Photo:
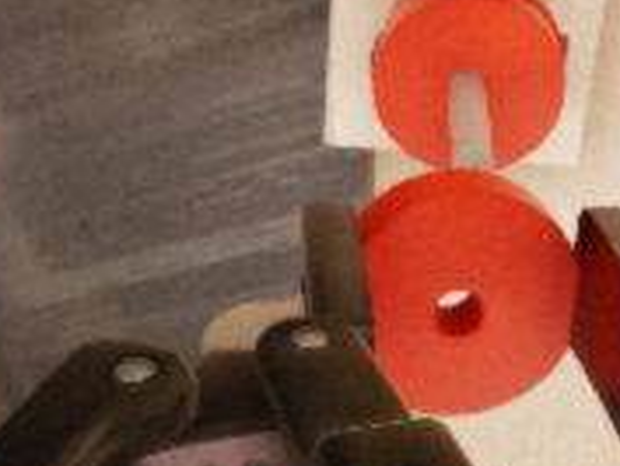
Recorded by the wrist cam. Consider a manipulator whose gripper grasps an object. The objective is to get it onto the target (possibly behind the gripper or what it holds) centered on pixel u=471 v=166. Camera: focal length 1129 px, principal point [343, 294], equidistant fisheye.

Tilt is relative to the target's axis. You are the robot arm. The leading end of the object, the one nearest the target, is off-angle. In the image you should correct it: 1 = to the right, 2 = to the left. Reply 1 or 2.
1
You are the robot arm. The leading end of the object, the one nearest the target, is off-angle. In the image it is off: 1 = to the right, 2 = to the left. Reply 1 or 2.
2
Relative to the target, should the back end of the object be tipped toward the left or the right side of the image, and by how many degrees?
Toward the left side, 10 degrees
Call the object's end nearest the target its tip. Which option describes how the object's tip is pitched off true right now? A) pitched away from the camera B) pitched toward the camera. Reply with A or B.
A
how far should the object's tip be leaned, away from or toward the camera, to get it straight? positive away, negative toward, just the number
-7°
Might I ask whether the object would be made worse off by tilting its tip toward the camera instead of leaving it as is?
No
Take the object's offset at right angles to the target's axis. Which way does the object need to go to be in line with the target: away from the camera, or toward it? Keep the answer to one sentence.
It needs to go toward the camera.
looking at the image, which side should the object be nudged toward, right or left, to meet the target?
right
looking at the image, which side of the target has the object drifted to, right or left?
left
